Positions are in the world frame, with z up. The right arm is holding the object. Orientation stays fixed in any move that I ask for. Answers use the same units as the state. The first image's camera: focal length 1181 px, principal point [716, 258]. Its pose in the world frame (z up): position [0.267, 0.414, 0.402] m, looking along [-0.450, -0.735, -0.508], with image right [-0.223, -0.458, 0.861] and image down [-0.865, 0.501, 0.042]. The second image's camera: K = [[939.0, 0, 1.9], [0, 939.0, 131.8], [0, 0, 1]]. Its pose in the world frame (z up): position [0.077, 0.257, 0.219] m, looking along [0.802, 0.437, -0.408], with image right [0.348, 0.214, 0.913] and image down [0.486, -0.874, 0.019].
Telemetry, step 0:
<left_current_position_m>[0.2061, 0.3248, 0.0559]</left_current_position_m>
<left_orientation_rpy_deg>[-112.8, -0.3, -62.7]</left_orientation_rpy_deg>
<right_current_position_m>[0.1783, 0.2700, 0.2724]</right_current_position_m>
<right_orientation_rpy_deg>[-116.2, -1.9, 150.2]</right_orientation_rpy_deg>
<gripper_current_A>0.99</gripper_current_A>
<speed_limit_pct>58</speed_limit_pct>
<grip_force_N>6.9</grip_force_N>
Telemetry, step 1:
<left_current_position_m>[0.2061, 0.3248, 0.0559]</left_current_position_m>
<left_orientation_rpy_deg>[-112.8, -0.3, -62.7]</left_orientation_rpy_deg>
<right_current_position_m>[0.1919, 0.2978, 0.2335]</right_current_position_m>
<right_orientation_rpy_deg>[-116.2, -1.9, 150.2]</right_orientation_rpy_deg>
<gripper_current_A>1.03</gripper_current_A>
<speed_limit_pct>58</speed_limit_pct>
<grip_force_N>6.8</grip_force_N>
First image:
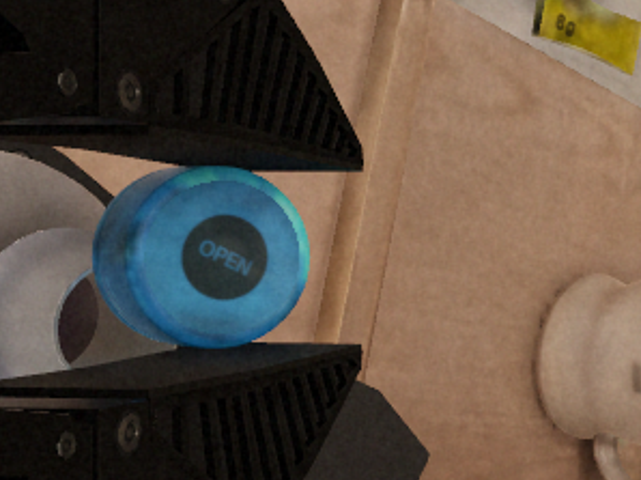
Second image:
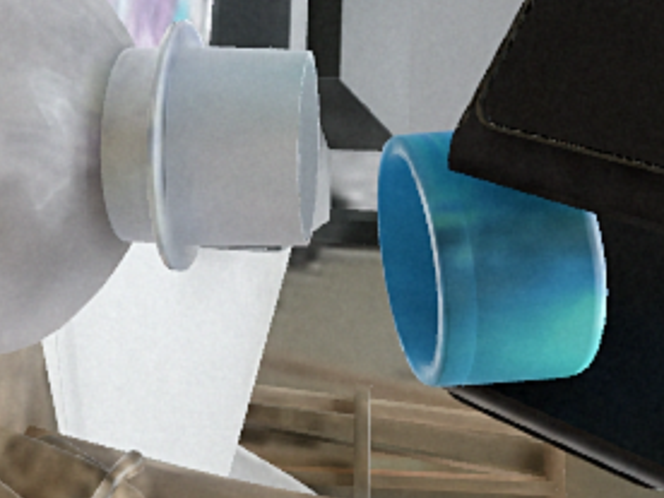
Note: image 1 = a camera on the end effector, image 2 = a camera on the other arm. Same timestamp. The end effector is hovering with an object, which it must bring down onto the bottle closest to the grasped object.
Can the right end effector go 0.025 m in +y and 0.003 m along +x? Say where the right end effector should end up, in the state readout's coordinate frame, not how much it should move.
[0.1949, 0.3228, 0.2335]
